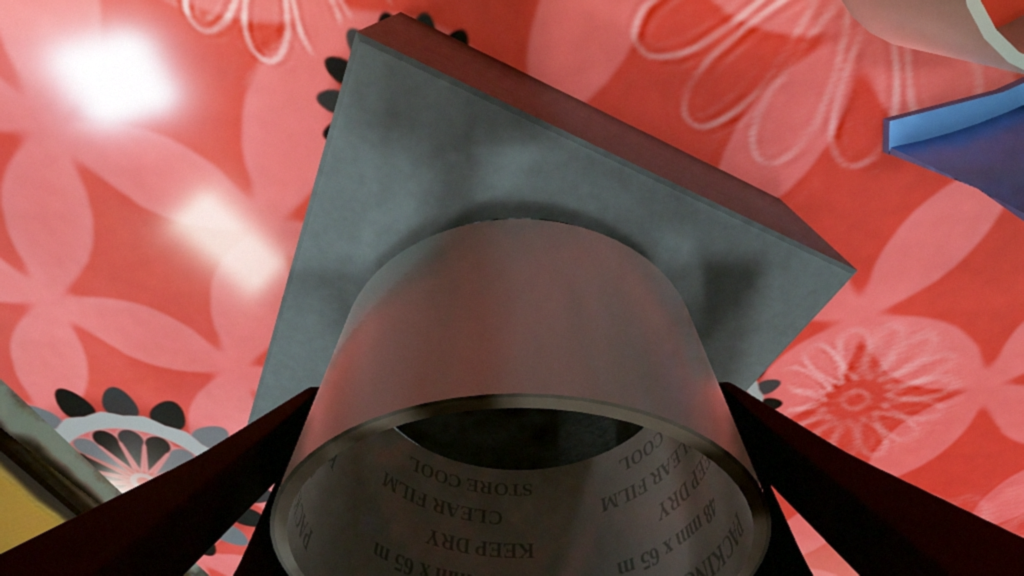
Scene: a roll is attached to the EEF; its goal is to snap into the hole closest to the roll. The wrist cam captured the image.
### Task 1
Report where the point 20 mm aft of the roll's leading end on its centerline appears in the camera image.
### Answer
(518, 440)
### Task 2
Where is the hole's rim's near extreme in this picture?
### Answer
(519, 217)
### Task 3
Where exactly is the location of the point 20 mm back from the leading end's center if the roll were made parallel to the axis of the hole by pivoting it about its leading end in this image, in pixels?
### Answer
(518, 435)
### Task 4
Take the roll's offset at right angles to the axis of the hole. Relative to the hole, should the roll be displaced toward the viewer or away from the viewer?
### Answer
Away from the viewer
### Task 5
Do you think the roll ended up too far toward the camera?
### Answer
Yes
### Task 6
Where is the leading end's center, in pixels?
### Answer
(518, 371)
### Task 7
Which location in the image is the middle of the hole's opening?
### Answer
(518, 365)
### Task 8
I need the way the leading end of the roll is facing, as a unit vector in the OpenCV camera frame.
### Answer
[0.01, -0.59, 0.81]
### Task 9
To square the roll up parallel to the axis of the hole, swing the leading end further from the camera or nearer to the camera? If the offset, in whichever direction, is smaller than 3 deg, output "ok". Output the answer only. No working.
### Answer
Further
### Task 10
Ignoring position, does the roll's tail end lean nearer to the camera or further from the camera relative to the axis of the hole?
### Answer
Further
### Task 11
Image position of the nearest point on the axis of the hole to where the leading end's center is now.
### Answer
(518, 393)
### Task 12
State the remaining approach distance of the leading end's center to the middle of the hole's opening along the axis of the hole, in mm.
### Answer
11 mm
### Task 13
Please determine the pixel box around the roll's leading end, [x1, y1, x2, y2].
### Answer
[343, 219, 694, 475]
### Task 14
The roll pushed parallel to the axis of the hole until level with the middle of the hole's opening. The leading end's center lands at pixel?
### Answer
(518, 343)
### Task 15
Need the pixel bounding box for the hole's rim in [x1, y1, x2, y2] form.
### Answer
[357, 218, 681, 472]
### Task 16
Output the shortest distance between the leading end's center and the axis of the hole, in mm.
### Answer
7
